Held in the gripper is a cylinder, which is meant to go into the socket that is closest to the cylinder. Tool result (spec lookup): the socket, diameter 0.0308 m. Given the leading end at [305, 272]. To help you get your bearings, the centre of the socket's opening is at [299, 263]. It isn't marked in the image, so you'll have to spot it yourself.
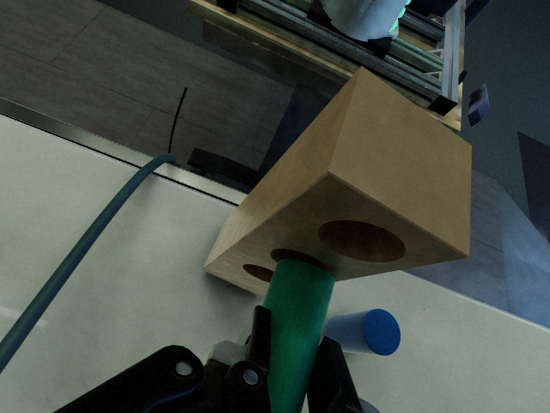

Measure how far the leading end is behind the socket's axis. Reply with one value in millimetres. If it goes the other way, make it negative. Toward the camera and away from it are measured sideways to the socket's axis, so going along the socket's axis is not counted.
2
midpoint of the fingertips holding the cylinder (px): [285, 340]
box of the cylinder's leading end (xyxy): [277, 258, 335, 284]
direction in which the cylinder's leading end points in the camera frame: [0.34, -0.82, 0.46]
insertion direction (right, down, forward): [0.33, -0.82, 0.47]
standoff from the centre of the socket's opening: 3 mm
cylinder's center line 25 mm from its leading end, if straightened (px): [290, 322]
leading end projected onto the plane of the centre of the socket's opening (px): [307, 267]
